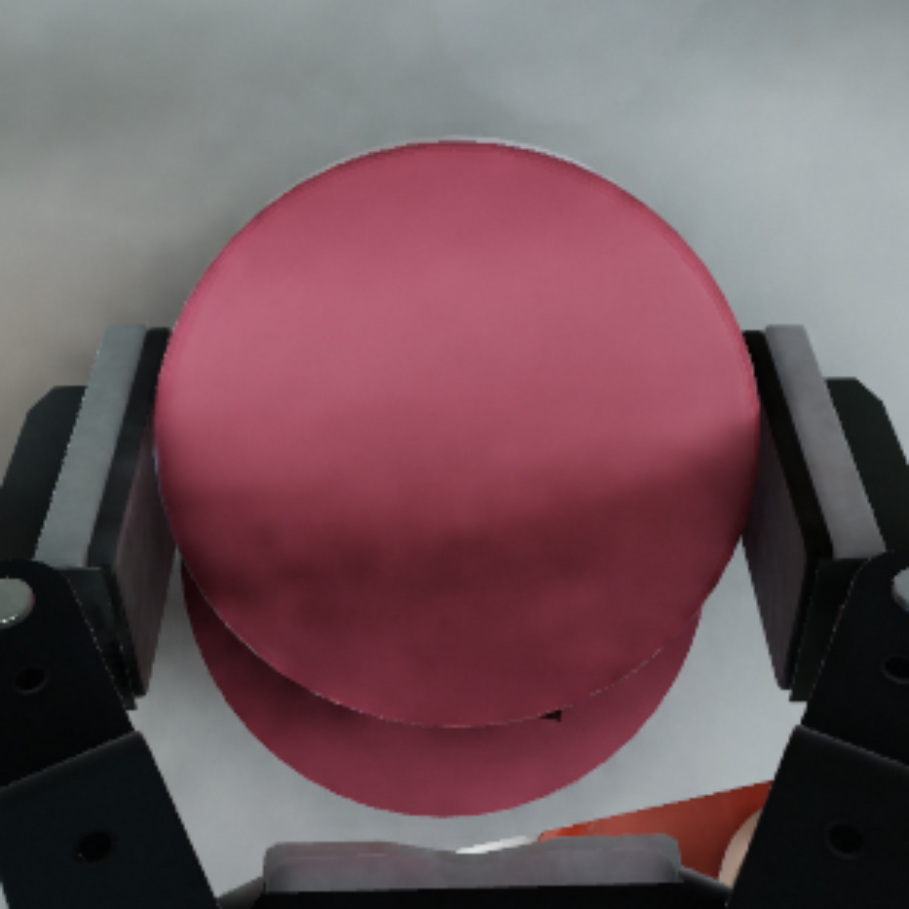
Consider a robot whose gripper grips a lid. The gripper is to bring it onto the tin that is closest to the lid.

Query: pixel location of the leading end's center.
[457, 430]
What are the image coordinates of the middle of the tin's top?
[451, 541]
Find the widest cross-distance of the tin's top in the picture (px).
541 px
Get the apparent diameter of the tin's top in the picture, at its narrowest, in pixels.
527 px
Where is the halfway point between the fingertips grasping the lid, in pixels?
[457, 367]
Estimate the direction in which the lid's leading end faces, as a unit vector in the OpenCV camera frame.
[-0.02, -0.22, 0.98]
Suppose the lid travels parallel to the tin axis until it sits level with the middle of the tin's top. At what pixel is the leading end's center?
[445, 439]
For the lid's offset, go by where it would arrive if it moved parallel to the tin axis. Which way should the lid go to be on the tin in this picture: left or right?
right
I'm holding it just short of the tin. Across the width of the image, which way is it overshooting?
To the left.
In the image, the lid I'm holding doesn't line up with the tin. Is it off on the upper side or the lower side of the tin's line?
upper
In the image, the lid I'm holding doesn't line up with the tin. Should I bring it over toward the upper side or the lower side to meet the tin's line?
lower
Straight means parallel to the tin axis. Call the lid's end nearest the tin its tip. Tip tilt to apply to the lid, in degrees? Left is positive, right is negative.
+5°
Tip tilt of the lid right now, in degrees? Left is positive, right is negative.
-5°
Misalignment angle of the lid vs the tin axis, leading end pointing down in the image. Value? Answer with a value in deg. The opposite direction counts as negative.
-20
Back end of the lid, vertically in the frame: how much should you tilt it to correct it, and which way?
20°, up
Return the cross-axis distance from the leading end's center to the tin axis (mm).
12.6 mm
